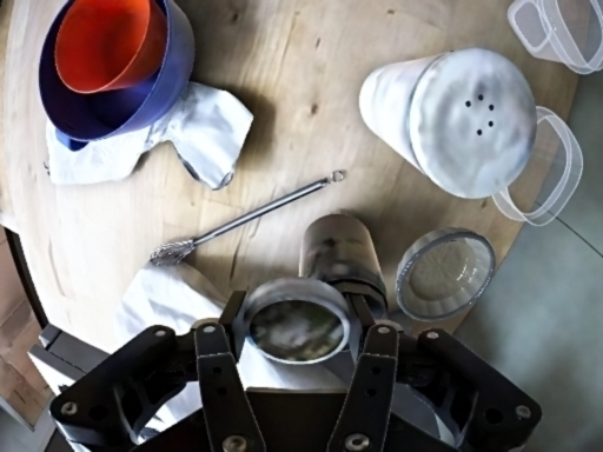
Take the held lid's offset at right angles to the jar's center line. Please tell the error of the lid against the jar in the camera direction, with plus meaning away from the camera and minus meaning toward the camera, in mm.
-10.7 mm
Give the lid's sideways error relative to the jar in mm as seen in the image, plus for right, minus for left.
-25.5 mm
